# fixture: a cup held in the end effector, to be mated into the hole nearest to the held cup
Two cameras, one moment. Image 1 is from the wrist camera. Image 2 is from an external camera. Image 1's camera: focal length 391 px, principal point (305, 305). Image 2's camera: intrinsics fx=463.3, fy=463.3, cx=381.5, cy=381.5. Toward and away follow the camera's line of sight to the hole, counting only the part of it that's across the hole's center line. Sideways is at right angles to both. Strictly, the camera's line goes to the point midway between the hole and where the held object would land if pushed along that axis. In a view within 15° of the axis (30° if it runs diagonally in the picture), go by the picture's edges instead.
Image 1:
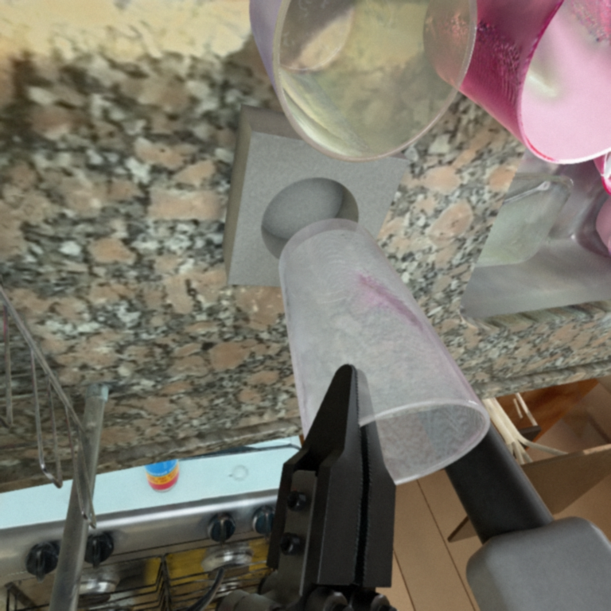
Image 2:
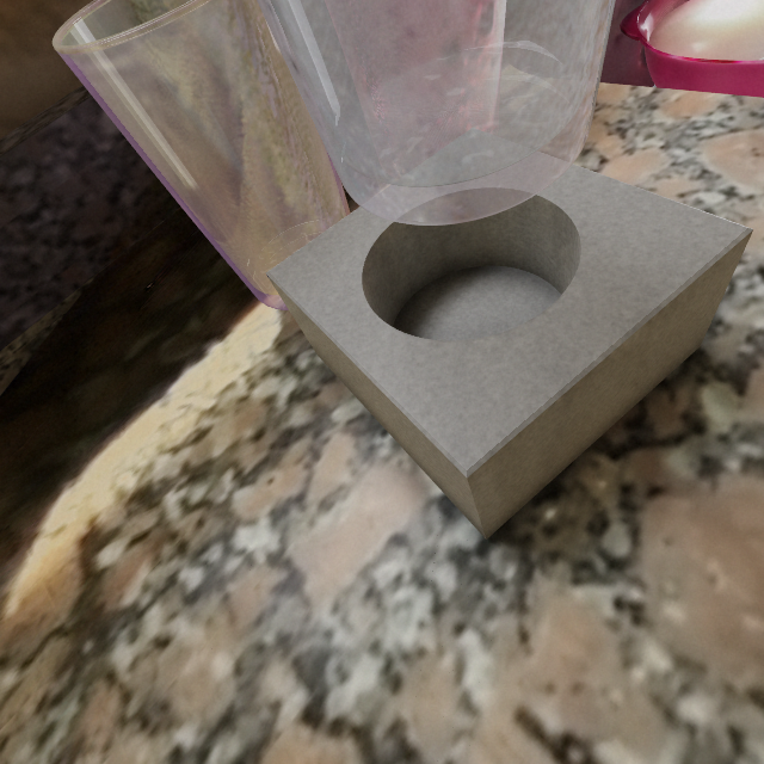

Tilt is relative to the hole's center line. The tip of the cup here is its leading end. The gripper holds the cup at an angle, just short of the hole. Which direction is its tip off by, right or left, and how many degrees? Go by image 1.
Right, 3 degrees

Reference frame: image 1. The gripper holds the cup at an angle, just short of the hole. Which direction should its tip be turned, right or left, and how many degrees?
Left, 3 degrees

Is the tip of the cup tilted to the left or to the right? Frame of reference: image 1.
The tip is tilted to the right.

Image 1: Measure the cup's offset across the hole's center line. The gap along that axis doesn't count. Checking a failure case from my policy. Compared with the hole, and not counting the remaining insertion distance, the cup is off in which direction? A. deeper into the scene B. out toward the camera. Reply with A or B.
A
